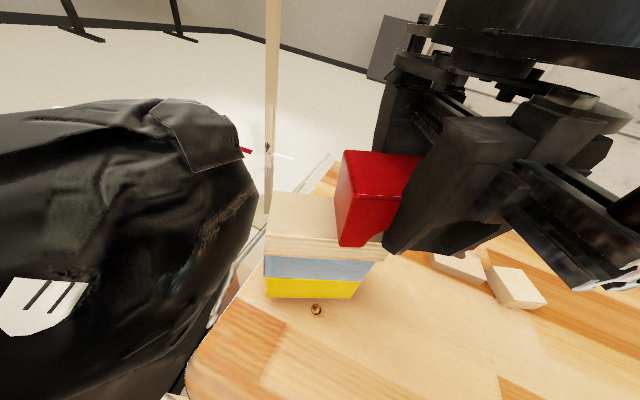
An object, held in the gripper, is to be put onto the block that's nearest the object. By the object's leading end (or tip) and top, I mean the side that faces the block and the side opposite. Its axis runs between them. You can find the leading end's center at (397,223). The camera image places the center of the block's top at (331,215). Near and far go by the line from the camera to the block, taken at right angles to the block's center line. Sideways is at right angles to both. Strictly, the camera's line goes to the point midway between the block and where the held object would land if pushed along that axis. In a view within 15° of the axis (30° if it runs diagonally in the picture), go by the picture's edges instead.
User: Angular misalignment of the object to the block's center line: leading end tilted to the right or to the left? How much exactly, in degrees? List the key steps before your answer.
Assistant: Leading end at (397,223)
10 mm back along its center line: (405,209)
If it were straight, that would be at (407,209)
The difference has a component of 1.8 px to the left
At about 2.37 px/mm, that's 1.8 / 2.37 = 0.8 mm
Its top leans asin(0.8 / 10) = 5° that way, so its leading end points to the right
So: 5° right

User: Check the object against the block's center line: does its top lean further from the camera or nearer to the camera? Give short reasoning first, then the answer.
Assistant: Leading end at (397,223)
10 mm back along its center line: (405,209)
If it were straight, that would be at (407,209)
The difference has a component of 0.6 px nearer to the camera
At about 1.3 px/mm, that's 0.6 / 1.3 = 0.5 mm
Its top leans asin(0.5 / 10) = 3° that way, so its leading end points further from the camera
So: nearer

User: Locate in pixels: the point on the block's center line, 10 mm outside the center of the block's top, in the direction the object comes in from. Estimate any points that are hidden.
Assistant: (336,201)

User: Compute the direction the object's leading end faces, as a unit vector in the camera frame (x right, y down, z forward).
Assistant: [-0.10, 0.73, 0.68]

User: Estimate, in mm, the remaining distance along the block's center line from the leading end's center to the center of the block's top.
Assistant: 5.1 mm

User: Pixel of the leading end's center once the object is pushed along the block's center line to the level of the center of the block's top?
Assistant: (392,230)
